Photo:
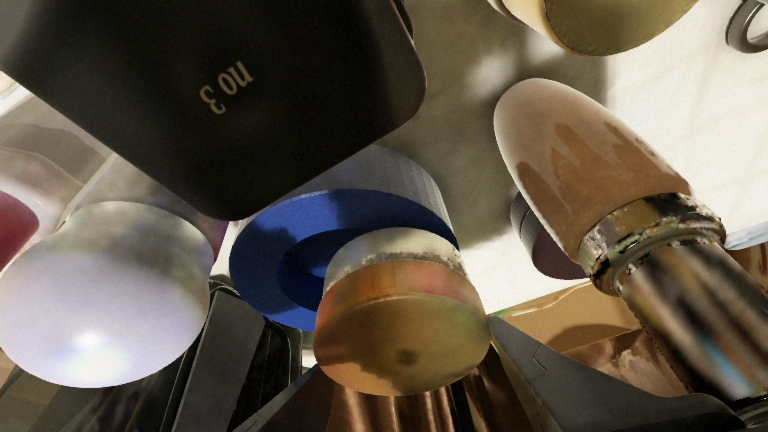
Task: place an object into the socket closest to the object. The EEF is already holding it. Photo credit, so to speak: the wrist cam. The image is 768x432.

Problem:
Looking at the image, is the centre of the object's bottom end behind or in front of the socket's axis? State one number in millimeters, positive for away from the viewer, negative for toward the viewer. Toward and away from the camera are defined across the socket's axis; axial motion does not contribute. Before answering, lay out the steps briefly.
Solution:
Leading end at (395, 280), socket at (348, 277)
Gap along the axis ≈ 9.0 mm
Pushed straight in, it lands at (393, 266)
Its miss has a component of 7.0 px toward the viewer
Scale that way ≈ 1.21 px/mm
Offset = 7.0 / 1.21 = 5.8 mm
Answer: -5.8

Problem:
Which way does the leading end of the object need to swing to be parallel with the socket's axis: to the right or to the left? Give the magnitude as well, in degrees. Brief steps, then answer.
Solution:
Leading end at (395, 280)
30 mm back along its center line: (401, 334)
If it were straight, that would be at (404, 338)
The difference has a component of 3.0 px to the left
At about 2.37 px/mm, that's 3.0 / 2.37 = 1.3 mm
Its rear end leans asin(1.3 / 30) = 2° that way, so its leading end points to the right
Answer: Left, 2°

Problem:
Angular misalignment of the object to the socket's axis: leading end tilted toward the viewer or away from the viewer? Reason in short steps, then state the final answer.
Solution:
Leading end at (395, 280)
30 mm back along its center line: (401, 334)
If it were straight, that would be at (404, 338)
The difference has a component of 4.2 px toward the viewer
At about 1.16 px/mm, that's 4.2 / 1.16 = 3.6 mm
Its rear end leans asin(3.6 / 30) = 7° that way, so its leading end points away from the viewer
Answer: Away

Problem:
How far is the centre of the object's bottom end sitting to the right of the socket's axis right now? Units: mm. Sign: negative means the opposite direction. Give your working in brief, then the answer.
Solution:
Leading end at (395, 280), socket at (348, 277)
Gap along the axis ≈ 9.0 mm
Pushed straight in, it lands at (393, 266)
Its miss has a component of 45.4 px to the right
Scale that way ≈ 1.96 px/mm
Offset = 45.4 / 1.96 = 23.2 mm
Answer: +23.2

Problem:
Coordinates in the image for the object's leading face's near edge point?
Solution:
(394, 225)
